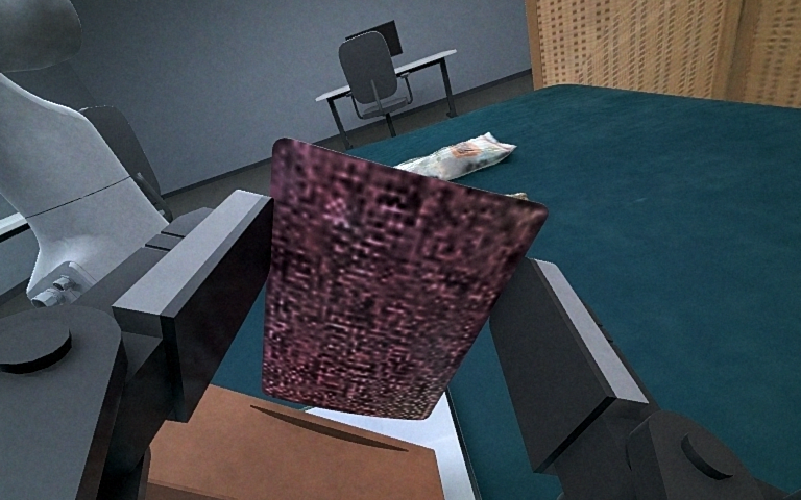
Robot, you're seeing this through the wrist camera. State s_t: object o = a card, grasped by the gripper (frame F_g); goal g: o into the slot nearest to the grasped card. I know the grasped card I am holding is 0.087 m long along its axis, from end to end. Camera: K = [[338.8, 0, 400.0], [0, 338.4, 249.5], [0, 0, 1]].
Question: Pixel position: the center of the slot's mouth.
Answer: (333, 432)
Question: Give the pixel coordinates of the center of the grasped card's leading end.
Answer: (346, 410)
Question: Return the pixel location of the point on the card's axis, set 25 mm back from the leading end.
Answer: (360, 366)
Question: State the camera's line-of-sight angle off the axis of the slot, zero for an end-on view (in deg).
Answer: 46
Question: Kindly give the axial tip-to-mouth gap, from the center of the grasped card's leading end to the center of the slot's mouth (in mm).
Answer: 11
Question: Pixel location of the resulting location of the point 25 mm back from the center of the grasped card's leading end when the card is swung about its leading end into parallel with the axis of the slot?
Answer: (376, 350)
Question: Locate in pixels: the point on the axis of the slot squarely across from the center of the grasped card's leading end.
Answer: (344, 409)
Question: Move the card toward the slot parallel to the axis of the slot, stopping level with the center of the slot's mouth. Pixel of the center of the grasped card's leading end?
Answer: (334, 433)
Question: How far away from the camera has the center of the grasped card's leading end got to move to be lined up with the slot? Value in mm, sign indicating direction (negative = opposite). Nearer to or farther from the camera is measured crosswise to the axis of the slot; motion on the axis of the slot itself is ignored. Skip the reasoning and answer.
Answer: 0
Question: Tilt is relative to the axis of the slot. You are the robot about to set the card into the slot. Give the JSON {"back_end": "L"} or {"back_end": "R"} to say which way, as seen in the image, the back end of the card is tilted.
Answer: {"back_end": "L"}
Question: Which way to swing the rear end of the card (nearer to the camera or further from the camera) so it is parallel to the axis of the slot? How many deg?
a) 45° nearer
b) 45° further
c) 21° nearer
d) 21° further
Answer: d
